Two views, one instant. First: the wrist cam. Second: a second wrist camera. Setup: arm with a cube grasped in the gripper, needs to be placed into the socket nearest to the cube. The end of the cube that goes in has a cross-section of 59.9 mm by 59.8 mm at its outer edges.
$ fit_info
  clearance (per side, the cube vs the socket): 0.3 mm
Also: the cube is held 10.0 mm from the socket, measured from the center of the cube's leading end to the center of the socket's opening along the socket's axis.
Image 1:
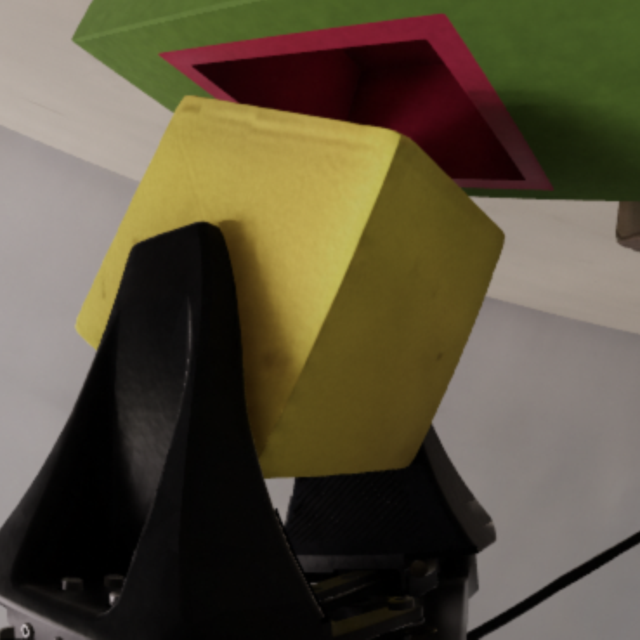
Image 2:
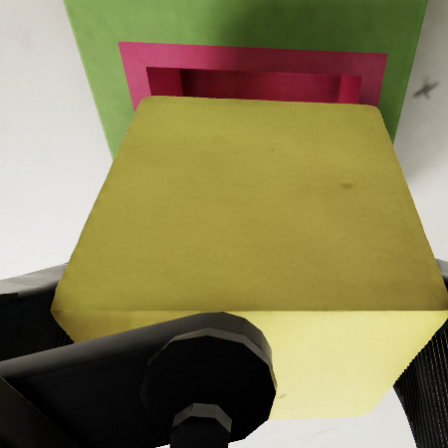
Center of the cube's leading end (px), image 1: [351, 168]
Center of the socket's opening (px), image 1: [364, 125]
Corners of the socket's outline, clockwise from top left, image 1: [190, 65], [425, 37], [526, 180], [330, 173]
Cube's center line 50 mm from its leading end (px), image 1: [262, 370]
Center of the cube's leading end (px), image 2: [262, 188]
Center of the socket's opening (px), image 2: [257, 167]
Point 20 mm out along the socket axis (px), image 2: [253, 201]
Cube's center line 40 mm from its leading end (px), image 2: [260, 298]
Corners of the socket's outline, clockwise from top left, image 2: [144, 66], [362, 75], [336, 238], [179, 235]
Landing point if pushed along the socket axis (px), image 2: [263, 172]
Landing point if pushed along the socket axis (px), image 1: [362, 129]
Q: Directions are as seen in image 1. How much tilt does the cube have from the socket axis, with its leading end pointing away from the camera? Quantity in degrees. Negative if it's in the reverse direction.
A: -7
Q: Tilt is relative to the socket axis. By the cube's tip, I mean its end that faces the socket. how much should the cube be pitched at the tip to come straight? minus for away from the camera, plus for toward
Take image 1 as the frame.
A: -7°
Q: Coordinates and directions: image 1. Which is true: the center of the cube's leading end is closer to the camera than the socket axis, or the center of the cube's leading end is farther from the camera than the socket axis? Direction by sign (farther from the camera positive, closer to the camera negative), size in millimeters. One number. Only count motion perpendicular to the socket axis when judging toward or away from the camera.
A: 2.8
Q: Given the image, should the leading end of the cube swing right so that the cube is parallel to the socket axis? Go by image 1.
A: No
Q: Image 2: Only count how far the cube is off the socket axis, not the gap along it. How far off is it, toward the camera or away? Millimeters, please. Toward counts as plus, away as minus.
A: -1.6 mm
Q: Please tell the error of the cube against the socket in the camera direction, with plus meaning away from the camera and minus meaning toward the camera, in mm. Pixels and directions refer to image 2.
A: +1.6 mm
